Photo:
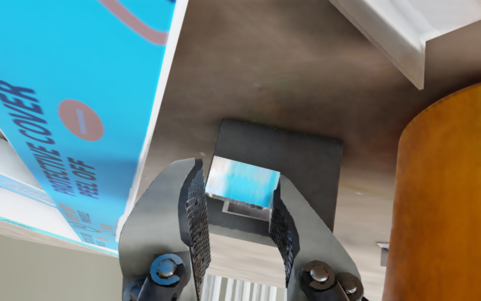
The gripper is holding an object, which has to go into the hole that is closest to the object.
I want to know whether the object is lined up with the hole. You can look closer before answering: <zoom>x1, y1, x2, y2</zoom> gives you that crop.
<zoom>150, 110, 330, 290</zoom>
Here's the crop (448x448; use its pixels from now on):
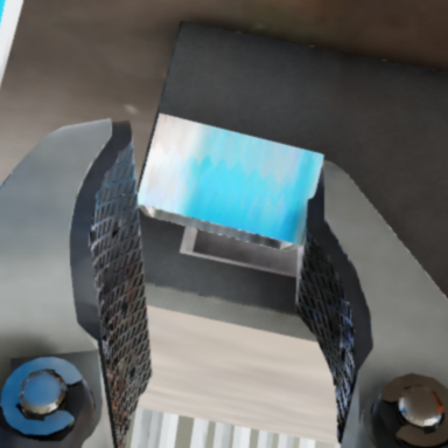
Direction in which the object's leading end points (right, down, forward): [-0.01, 0.19, 0.98]
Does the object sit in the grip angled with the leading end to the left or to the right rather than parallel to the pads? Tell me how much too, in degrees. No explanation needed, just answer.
Right, 1 deg
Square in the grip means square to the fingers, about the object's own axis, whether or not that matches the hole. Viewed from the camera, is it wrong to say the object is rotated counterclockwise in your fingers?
Yes
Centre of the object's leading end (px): (225, 195)
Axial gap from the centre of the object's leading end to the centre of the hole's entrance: 17.2 mm
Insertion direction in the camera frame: [-0.01, 0.40, 0.92]
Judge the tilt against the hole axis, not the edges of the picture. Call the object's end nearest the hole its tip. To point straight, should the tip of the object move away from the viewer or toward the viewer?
toward
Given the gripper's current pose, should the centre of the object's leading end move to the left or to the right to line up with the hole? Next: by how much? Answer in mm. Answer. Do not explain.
Right, 7.2 mm
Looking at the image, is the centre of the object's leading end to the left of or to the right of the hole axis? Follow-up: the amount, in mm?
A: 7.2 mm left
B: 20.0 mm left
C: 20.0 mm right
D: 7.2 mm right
A
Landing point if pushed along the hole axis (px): (225, 222)
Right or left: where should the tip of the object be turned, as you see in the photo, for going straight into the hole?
right
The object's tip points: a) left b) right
a
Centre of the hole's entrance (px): (262, 227)
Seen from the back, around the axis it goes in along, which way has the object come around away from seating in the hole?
Clockwise
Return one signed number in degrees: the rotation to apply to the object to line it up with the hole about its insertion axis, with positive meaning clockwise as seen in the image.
-2
